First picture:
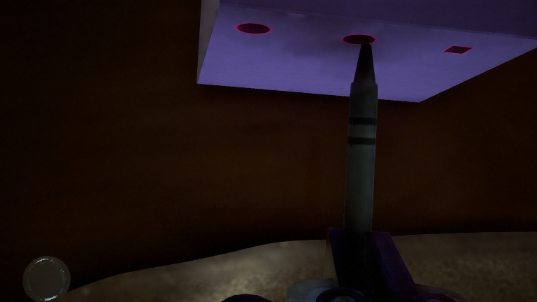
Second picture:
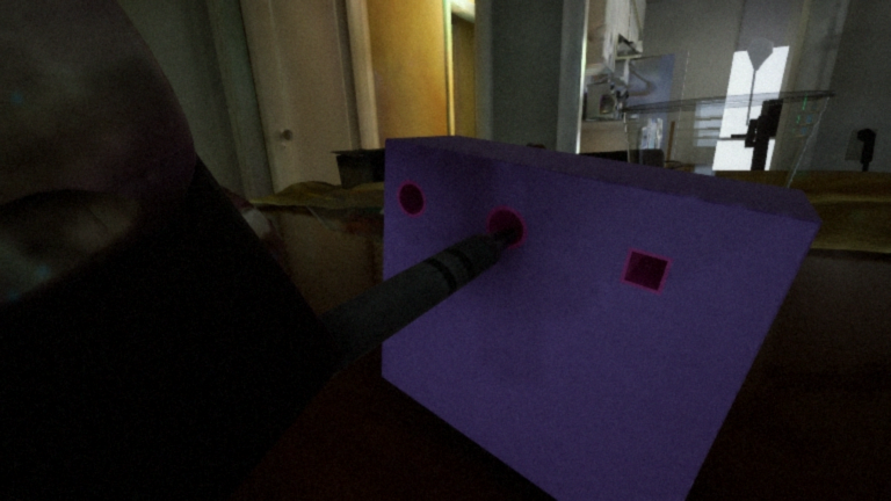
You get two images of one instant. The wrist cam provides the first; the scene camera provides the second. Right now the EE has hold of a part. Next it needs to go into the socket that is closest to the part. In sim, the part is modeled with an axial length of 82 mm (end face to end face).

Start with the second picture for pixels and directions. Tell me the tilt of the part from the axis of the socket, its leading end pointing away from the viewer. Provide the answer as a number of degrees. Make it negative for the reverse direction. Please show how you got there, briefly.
Leading end at [513, 232]
30 mm back along its center line: [428, 285]
If it were straight, that would be at [428, 271]
The difference has a component of 6.2 px away from the viewer
At about 3.99 px/mm, that's 6.2 / 3.99 = 1.6 mm
Its tail end leans asin(1.6 / 30) = 3° that way, so its leading end points toward the viewer
So: -3

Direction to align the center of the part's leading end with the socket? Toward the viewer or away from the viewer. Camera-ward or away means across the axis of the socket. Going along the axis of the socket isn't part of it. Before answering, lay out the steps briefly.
The second picture: leading end at [513, 232], socket at [505, 228]
The first picture: leading end at [366, 42], socket at [358, 39]
Let g be the gap along the axis, d the offset away from the second picture's camera, and s the offset downward in the second picture
s ≈ 1.6 mm
In the second picture it looks -1.2 mm out along the axis: 0.54 g + 0.84 d - 0.01 s = -1.2
In the first picture it looks 0.9 mm out along the axis: 0.95 g + 0.1 d + 0.3 s = 0.9
Solving: g = 0.6 mm, d = -1.8 mm
So: Away

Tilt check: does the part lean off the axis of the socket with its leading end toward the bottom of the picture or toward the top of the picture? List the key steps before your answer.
Leading end at [513, 232]
30 mm back along its center line: [428, 285]
If it were straight, that would be at [428, 271]
The difference has a component of 12.8 px toward the bottom of the picture
At about 5.77 px/mm, that's 12.8 / 5.77 = 2.2 mm
Its tail end leans asin(2.2 / 30) = 4° that way, so its leading end points toward the top of the picture
So: Up
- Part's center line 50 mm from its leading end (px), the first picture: [357, 217]
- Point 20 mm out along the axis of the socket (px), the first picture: [357, 108]
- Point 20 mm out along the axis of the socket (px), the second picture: [454, 250]
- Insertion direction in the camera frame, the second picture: [0.62, -0.26, 0.74]
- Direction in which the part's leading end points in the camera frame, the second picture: [0.62, -0.34, 0.70]
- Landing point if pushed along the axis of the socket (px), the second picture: [514, 232]
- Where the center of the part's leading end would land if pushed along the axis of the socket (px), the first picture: [366, 40]
